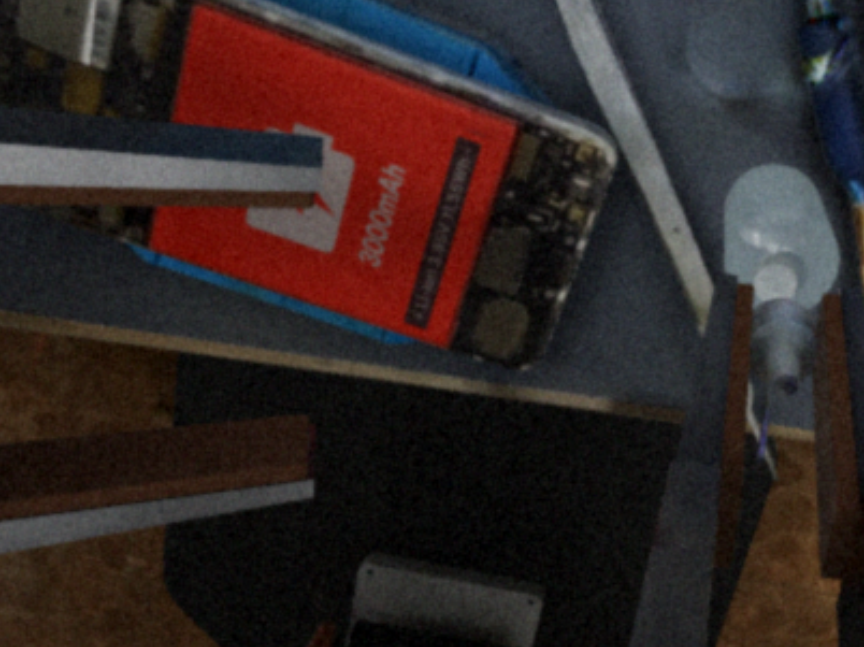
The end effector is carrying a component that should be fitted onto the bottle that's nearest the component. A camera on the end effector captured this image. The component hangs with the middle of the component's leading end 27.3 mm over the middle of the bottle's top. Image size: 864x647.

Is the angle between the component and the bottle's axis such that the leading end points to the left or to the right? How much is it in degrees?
1° right
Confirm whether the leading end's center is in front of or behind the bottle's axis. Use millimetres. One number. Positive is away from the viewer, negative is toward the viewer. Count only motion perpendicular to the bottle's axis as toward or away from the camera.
-3.3
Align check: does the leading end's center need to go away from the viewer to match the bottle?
yes
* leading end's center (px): [780, 329]
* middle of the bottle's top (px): [775, 284]
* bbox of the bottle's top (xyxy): [753, 264, 796, 304]
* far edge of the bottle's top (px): [777, 304]
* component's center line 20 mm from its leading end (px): [785, 386]
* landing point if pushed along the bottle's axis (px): [773, 271]
